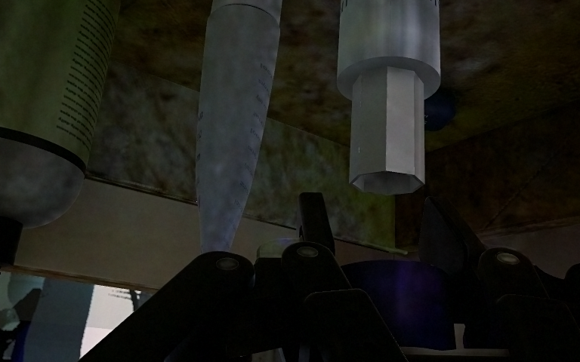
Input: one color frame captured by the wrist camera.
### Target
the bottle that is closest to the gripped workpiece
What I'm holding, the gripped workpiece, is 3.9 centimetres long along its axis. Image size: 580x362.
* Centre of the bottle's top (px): (386,183)
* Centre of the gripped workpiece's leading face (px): (383,280)
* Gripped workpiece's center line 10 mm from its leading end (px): (385,316)
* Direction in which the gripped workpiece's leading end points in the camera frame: [0.02, -0.88, 0.47]
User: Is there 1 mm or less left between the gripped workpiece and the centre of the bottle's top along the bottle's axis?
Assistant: No
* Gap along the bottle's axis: 33 mm
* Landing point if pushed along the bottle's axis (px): (385,170)
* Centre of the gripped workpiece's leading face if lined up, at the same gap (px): (385,287)
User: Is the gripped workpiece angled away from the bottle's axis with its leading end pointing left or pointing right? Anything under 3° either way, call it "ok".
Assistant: Left
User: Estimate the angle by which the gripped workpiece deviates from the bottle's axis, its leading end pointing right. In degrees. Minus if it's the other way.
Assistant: -4
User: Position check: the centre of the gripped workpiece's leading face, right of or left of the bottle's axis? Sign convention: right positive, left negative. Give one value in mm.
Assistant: -1
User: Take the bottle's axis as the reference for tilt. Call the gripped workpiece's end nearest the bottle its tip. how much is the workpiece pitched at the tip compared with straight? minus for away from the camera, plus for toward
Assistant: -8°
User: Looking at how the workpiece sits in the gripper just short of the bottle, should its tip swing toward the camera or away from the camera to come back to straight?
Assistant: Its tip should swing 8° toward the camera.
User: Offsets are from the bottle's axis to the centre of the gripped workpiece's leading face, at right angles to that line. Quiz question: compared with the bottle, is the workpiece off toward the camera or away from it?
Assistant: Toward it
